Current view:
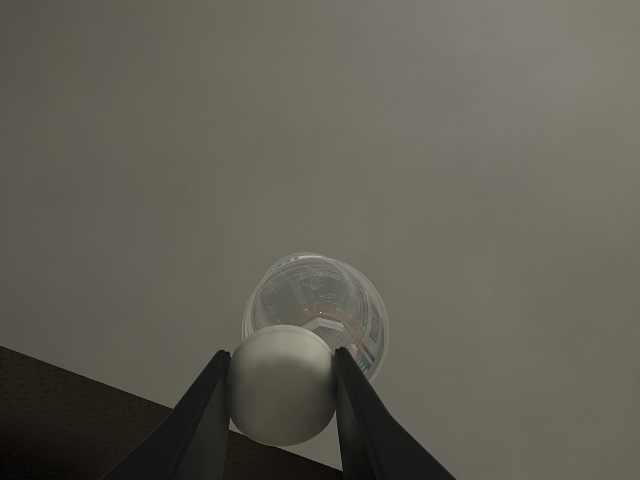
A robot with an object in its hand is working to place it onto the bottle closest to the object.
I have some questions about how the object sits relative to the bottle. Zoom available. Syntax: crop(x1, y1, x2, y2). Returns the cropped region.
crop(140, 200, 420, 480)
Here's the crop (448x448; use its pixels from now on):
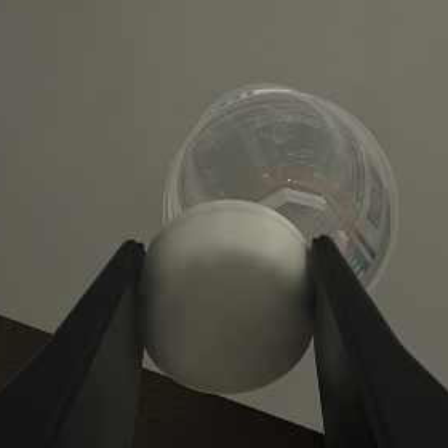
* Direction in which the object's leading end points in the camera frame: [-0.06, -0.28, 0.96]
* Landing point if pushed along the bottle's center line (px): [229, 230]
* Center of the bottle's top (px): [294, 248]
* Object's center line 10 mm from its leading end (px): [227, 314]
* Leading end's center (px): [228, 278]
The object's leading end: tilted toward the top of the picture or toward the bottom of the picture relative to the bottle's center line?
Up
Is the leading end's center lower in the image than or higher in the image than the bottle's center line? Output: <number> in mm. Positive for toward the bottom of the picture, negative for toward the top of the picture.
-4.0
